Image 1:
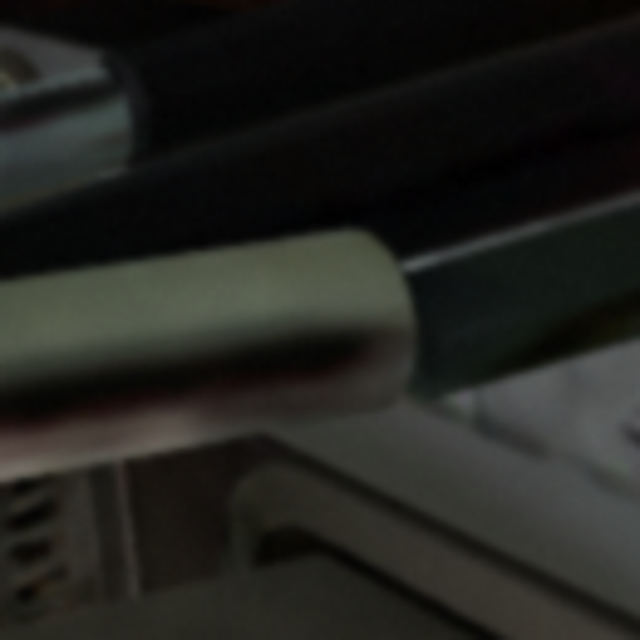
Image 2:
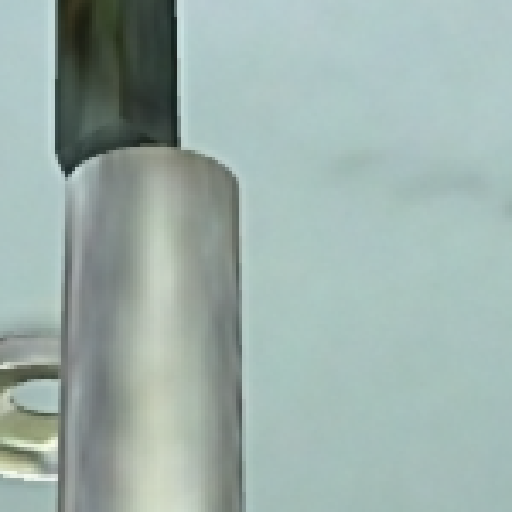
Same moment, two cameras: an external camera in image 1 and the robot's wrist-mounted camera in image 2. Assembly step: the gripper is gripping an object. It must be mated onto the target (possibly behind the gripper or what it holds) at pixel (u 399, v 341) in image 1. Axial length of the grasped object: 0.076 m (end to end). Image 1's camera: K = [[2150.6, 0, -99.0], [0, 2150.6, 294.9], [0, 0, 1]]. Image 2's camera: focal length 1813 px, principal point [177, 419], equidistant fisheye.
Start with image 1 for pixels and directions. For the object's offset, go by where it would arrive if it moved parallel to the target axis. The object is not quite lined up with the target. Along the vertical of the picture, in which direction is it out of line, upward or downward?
Upward
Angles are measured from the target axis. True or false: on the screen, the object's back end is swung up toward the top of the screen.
True
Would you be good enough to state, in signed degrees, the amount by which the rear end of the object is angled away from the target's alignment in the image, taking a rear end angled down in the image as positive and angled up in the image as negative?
-6°
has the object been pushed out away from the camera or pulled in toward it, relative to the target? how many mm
pushed out away from the camera, 2 mm
